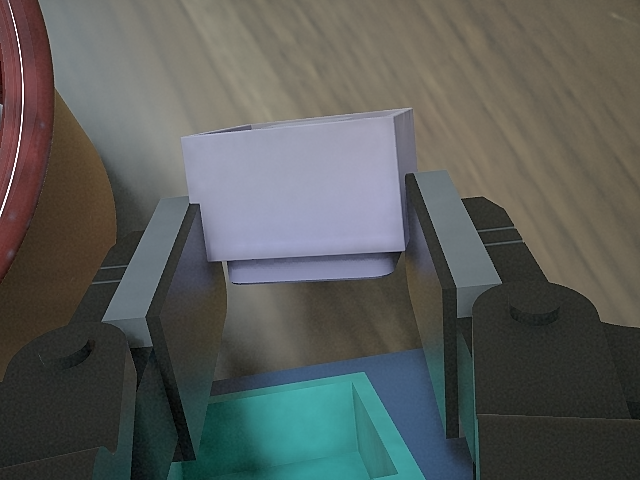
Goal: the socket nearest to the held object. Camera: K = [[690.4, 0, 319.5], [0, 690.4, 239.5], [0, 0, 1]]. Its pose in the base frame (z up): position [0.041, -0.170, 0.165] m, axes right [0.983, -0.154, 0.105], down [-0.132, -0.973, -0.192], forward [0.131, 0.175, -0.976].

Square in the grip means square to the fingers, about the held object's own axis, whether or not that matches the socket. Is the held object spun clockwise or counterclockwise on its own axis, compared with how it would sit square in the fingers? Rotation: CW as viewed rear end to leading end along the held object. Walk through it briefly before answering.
Across its leading end, its midline runs from (249, 265) to (401, 256)
Square in the fingers, that would run from (246, 268) to (401, 253)
So it's rolled about 11° clockwise
Answer: Clockwise
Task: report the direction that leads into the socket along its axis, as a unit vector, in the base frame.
[0.00, -0.92, -0.38]
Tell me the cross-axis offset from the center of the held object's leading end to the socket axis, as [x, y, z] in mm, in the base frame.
[-13.0, -5.1, 12.2]
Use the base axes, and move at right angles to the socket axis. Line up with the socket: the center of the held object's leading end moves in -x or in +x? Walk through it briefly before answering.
Move right ≈ -11.8 mm, along [1.00, -0.03, 0.08]
Move away from the camera ≈ -14.2 mm, along [0.08, 0.38, -0.92]
x: -11.8 × 1.0 + -14.2 × 0.08 = -12.9 mm
Answer: -x
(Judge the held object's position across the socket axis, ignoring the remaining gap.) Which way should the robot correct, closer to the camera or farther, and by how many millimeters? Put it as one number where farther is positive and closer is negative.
-14.2 mm
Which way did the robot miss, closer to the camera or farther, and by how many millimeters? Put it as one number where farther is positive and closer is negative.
+14.2 mm
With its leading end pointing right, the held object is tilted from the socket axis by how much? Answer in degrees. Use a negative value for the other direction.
0
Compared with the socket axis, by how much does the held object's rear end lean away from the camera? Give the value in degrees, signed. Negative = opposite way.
1
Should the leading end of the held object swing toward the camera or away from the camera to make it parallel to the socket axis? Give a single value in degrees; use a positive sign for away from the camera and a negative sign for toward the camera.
1
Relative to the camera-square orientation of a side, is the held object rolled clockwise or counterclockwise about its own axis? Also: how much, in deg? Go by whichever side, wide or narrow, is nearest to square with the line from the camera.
Clockwise, 13 deg
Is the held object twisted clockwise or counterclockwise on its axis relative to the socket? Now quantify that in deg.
Clockwise, 21 deg
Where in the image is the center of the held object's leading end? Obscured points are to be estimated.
(323, 261)
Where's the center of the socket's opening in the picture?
(271, 437)
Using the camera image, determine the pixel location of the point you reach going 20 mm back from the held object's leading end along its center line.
(310, 144)
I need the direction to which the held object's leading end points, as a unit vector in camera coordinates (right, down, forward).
[0.11, 0.97, 0.20]
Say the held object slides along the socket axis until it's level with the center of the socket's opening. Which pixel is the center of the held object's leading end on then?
(336, 390)
